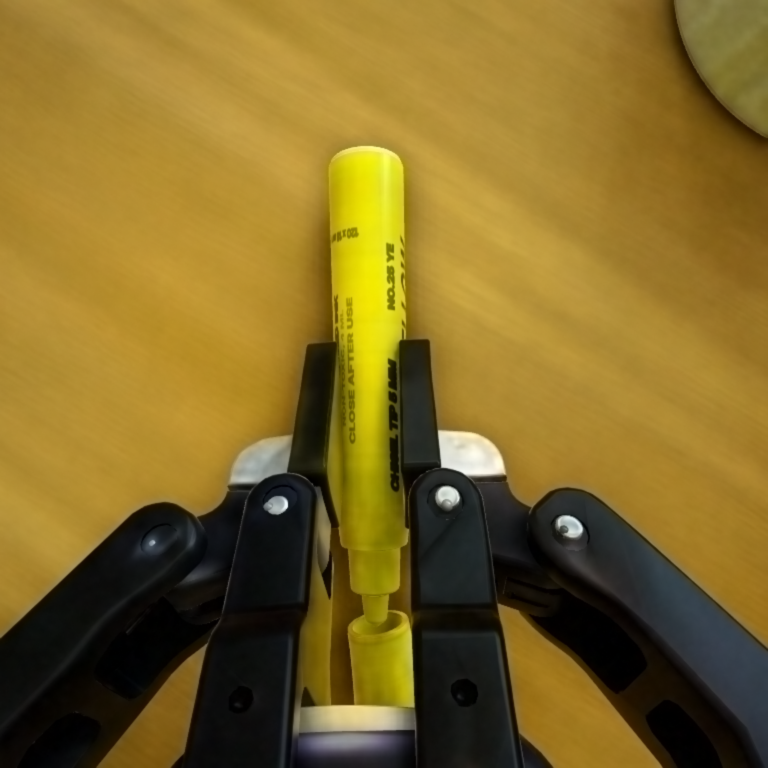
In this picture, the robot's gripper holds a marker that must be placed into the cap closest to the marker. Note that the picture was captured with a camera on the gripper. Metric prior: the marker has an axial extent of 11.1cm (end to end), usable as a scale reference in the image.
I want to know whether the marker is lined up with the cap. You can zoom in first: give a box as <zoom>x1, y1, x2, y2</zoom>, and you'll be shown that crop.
<zoom>260, 460, 520, 720</zoom>
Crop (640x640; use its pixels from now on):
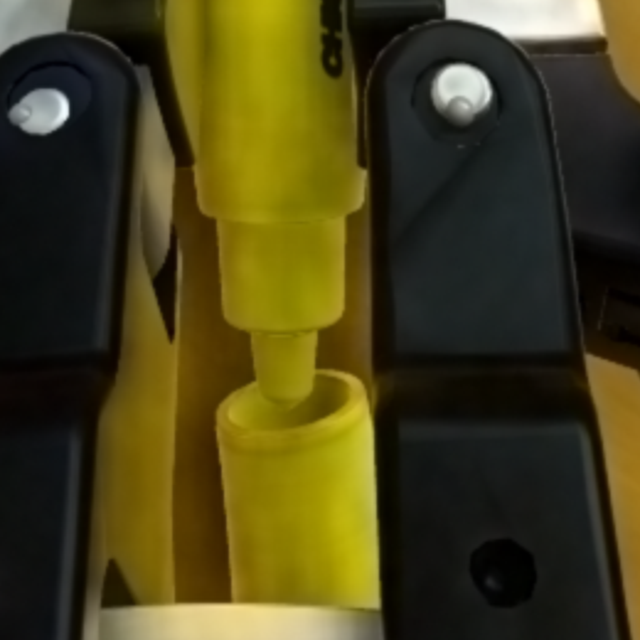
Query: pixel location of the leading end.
(285, 412)
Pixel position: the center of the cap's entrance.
(289, 401)
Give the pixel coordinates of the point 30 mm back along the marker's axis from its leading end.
(278, 88)
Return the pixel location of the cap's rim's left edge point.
(228, 413)
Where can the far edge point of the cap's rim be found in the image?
(285, 377)
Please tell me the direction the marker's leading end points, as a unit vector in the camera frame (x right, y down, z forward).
[0.02, 1.00, -0.07]
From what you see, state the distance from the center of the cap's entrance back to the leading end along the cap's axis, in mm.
2.5 mm
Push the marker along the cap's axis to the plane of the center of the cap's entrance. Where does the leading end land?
(289, 439)
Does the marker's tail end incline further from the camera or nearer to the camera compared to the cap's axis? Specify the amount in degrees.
further, 1 deg
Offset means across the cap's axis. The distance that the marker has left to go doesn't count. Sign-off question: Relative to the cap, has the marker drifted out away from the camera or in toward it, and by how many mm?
In toward the camera, 8.5 mm
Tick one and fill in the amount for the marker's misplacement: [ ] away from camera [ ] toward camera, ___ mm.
Toward camera, 8.5 mm
